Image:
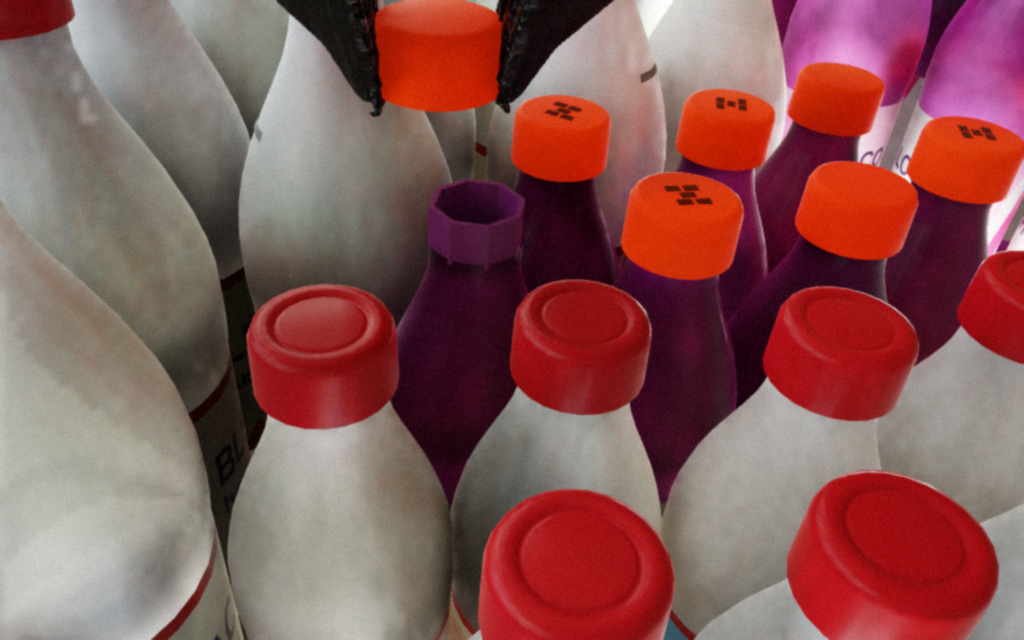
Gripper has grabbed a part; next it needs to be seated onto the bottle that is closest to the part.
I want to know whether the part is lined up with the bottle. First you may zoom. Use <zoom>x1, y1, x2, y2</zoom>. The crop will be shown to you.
<zoom>300, 0, 630, 330</zoom>
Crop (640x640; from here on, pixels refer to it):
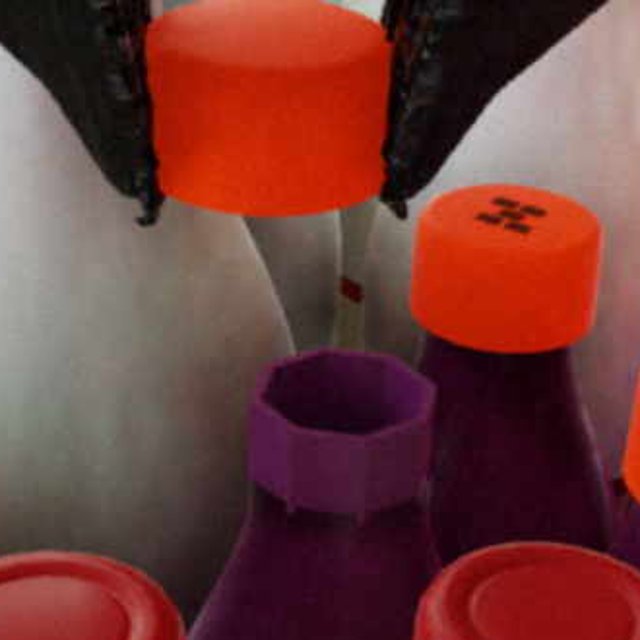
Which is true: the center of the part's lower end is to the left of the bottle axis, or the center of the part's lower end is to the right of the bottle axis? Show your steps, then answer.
Bottom at [268, 164], bottle at [343, 391]
Gap along the axis ≈ 29.8 mm
Pushed straight on, it lands at [267, 383]
Its miss has a component of 76.4 px to the left
Scale that way ≈ 7.67 px/mm
Offset = 76.4 / 7.67 = 10.0 mm
Final answer: Left
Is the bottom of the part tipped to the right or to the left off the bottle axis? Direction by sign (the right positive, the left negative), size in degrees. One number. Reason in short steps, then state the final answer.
Bottom at [268, 164]
10 mm back along its center line: [268, 81]
If it were straight, that would be at [269, 80]
The difference has a component of 1.0 px to the left
At about 8.68 px/mm, that's 1.0 / 8.68 = 0.1 mm
Its back end leans asin(0.1 / 10) = 1° that way, so its bottom points to the right
Final answer: 1
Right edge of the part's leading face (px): [395, 168]
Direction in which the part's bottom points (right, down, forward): [-0.05, 0.79, 0.61]
